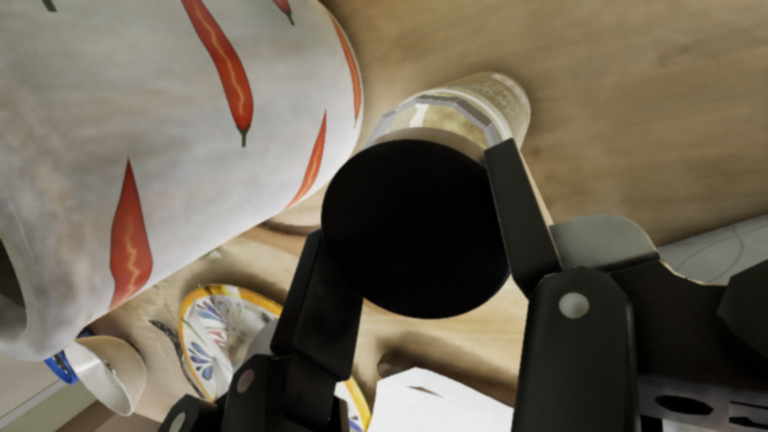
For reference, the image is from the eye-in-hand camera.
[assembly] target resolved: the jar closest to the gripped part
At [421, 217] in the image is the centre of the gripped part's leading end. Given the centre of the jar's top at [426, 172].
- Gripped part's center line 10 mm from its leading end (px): [413, 234]
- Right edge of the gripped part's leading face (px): [517, 231]
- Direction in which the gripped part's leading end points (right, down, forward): [0.31, -0.41, 0.86]
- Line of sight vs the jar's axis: 25 degrees
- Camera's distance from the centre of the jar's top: 10.9 cm
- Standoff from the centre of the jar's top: 15 mm
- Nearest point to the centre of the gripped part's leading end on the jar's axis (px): [409, 188]
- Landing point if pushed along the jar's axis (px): [437, 199]
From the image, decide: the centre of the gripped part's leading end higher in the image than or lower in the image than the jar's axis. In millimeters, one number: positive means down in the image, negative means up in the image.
8
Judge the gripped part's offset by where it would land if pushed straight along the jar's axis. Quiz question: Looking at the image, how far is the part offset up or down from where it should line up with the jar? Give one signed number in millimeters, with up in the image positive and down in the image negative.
-8 mm
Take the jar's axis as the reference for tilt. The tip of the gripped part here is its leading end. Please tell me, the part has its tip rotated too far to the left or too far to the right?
Too far to the left.
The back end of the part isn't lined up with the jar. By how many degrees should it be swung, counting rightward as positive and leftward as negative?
-7°
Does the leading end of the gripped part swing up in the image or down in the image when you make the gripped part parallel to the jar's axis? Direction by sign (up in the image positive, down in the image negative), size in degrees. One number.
0
